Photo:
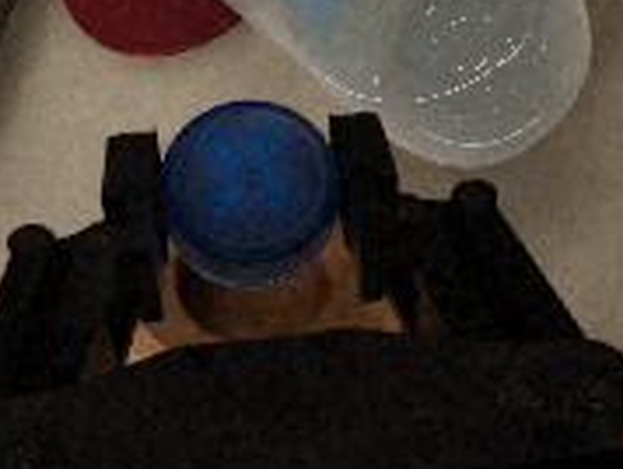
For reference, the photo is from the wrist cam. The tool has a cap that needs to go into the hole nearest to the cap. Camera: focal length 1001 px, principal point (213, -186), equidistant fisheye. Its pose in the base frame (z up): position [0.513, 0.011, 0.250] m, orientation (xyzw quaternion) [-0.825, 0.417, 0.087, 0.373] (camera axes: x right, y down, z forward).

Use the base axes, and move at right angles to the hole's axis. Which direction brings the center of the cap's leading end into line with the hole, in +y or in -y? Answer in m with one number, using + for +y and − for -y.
-0.0017

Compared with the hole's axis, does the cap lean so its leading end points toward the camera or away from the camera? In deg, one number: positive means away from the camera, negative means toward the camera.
7.2

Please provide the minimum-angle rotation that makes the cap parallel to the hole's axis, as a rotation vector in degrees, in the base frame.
[-5, 5, 3]

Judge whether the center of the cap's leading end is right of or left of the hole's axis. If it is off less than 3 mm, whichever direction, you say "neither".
neither

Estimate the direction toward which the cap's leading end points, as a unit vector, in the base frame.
[-0.35, 0.22, -0.91]

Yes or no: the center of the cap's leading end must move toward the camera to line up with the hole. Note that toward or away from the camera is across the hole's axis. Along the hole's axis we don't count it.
Yes

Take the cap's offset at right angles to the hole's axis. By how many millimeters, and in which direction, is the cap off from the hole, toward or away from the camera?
2.1 mm away from the camera

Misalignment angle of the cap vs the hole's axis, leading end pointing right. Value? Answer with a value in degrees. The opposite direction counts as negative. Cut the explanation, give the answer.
0.3

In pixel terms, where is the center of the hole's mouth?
(253, 272)

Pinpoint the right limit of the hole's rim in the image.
(333, 269)

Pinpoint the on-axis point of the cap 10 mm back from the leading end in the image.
(249, 190)

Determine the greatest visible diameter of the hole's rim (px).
160

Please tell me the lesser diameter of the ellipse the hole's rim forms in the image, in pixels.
140

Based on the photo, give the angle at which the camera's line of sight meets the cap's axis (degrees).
19.9

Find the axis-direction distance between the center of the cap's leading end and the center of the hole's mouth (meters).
0.0251

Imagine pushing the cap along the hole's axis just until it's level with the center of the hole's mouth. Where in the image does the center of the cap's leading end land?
(252, 263)
